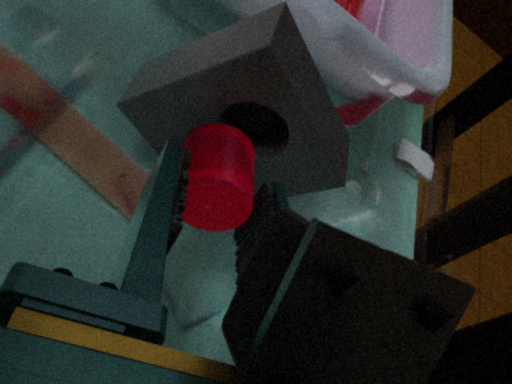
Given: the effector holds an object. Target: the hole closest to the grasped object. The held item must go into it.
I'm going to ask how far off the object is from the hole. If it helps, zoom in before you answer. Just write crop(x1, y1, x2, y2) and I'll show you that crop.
crop(110, 30, 330, 250)
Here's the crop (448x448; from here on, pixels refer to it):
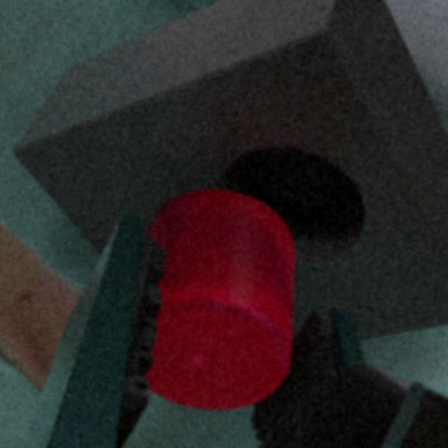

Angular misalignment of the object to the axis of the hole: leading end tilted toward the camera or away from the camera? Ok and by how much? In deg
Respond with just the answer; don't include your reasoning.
5 deg away

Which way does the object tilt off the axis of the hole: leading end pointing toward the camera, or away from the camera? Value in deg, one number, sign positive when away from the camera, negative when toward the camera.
+5

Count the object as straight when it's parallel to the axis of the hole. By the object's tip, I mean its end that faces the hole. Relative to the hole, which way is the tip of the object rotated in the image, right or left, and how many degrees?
Left, 8 degrees

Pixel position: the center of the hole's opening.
(289, 208)

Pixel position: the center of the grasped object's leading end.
(219, 247)

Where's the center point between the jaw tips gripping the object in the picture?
(210, 323)

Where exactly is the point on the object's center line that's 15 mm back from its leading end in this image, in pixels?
(211, 303)

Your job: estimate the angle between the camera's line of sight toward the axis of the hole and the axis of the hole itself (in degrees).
43

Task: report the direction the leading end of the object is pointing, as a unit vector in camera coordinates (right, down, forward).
[0.05, -0.73, 0.68]

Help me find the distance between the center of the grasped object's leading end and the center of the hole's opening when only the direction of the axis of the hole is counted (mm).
15.7

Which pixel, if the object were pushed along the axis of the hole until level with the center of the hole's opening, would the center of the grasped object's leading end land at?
(240, 195)

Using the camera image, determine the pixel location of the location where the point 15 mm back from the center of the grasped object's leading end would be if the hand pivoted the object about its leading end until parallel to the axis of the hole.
(197, 303)

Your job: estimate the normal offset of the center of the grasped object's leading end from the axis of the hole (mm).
10.3
